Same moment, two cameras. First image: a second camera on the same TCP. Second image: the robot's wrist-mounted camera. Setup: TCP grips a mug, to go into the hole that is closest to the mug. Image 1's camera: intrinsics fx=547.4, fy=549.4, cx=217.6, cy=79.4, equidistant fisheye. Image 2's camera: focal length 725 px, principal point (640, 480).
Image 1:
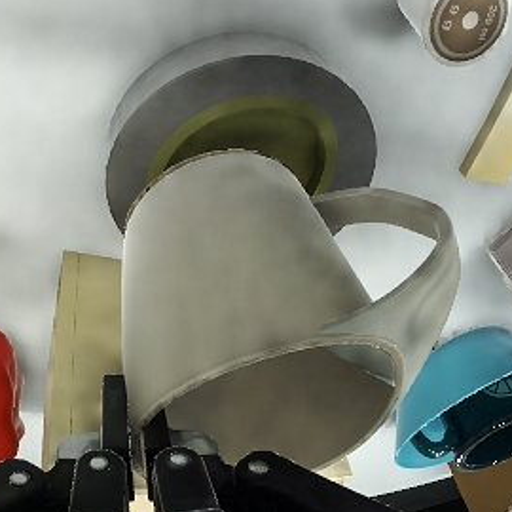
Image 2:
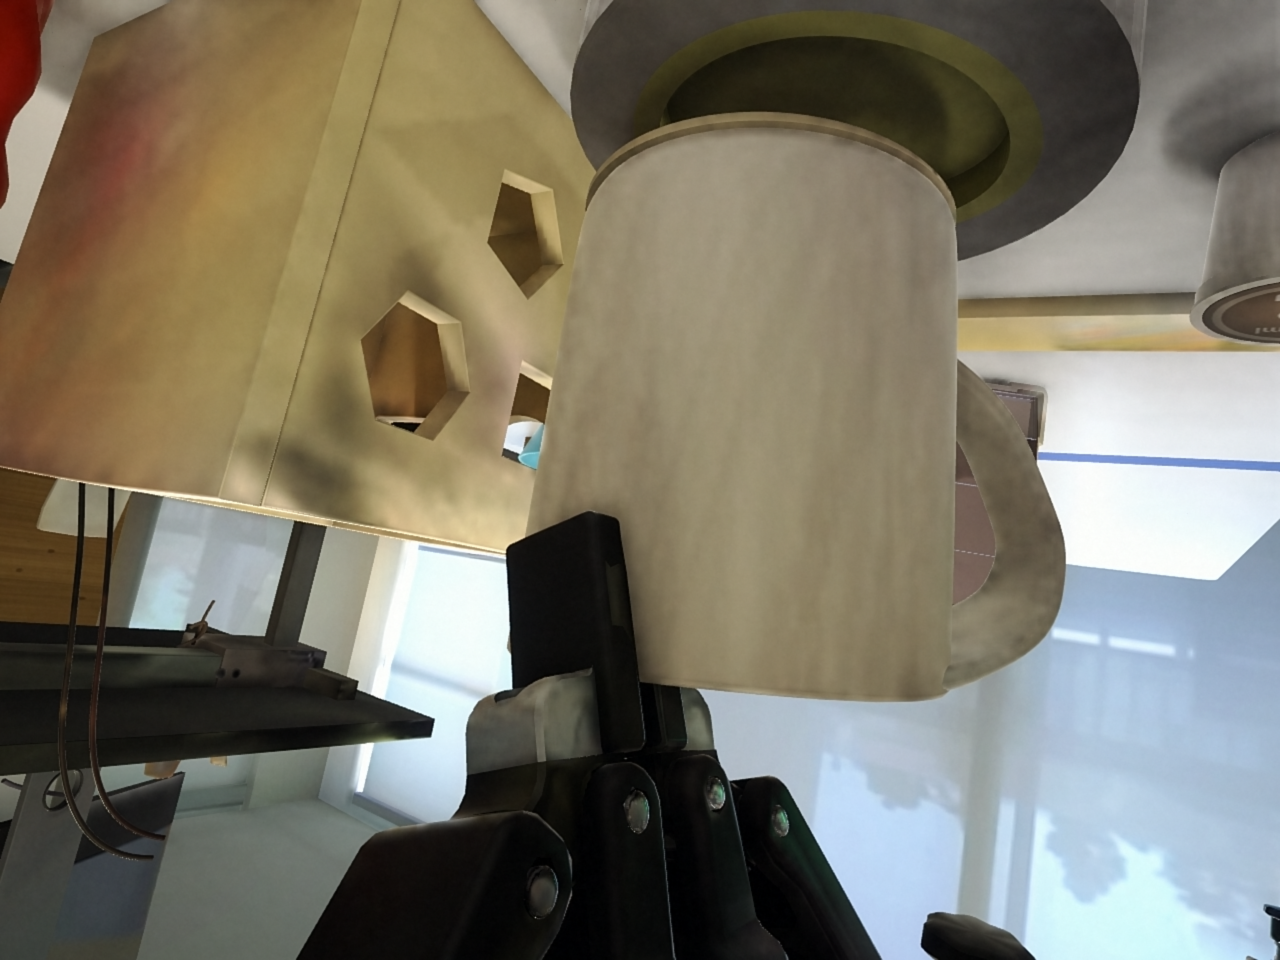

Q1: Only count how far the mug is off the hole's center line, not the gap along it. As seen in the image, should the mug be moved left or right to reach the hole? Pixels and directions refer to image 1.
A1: Right

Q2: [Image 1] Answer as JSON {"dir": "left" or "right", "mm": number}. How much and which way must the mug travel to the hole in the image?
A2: {"dir": "right", "mm": 18.8}

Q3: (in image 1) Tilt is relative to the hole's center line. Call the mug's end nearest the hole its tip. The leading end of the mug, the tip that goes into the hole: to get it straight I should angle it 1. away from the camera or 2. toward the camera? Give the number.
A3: 2

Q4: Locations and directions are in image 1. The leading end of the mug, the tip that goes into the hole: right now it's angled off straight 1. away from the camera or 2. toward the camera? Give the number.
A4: 1
